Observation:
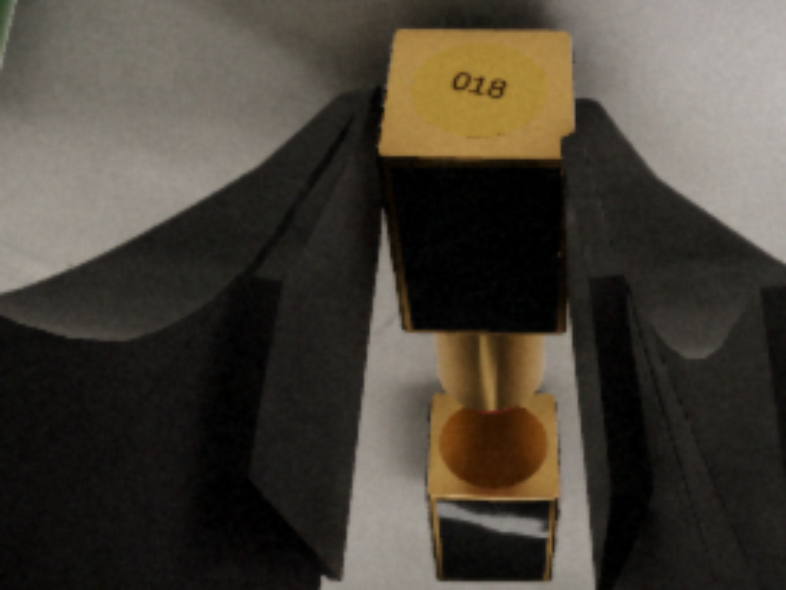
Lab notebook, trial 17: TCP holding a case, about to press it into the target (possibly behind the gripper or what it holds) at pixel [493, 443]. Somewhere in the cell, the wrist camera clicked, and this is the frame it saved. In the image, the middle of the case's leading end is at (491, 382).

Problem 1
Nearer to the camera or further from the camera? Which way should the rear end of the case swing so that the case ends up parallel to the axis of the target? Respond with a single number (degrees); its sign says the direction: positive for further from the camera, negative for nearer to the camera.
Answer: 4.0
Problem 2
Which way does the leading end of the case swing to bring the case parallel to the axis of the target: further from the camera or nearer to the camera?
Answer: Nearer
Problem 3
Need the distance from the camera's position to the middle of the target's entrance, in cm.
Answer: 20.5 cm
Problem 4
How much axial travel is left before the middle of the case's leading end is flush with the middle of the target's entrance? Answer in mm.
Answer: 20.4 mm
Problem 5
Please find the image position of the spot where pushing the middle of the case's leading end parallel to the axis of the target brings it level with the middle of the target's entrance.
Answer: (491, 446)
